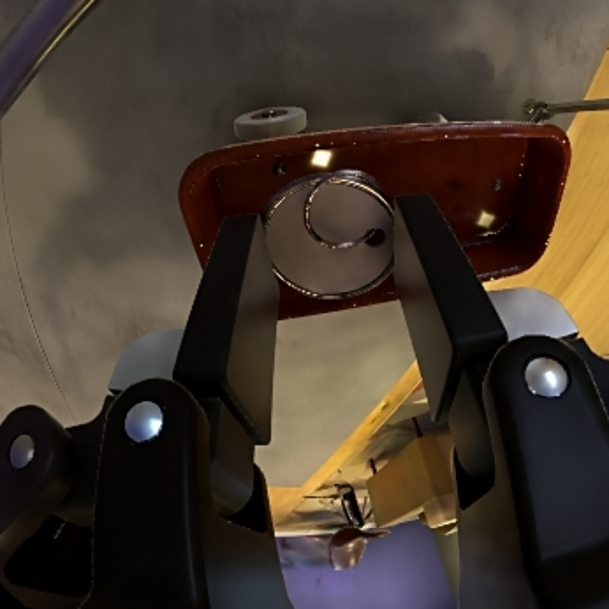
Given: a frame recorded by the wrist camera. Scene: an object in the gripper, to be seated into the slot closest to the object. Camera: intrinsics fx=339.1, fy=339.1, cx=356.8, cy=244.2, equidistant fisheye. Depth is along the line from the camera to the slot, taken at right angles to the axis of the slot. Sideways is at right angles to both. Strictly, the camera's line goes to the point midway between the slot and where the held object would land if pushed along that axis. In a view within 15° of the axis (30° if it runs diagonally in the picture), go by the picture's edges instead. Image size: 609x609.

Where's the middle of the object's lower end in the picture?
(334, 236)
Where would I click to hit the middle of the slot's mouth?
(404, 229)
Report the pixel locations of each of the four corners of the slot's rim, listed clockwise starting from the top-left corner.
(180, 173), (570, 136), (536, 265), (232, 322)
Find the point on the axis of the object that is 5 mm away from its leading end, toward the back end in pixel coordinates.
(335, 250)
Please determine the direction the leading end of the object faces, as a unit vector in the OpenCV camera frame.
[-0.10, -0.57, 0.82]
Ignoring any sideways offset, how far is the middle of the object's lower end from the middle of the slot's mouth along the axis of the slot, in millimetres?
6.4 mm
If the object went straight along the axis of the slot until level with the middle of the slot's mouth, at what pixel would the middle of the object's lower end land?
(330, 221)
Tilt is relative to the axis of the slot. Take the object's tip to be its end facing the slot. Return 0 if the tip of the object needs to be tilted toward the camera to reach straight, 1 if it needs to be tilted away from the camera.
0
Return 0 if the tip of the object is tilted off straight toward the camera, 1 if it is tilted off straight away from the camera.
1
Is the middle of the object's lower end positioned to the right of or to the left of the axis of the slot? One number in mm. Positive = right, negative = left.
-15.0
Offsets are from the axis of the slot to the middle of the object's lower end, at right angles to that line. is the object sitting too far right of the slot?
no
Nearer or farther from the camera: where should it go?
farther
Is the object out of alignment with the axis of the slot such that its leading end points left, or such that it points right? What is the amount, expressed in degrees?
right, 5 degrees
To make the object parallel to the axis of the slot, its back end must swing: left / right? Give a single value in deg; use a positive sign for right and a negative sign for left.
5
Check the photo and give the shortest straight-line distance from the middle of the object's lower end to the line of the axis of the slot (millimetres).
18.3 mm
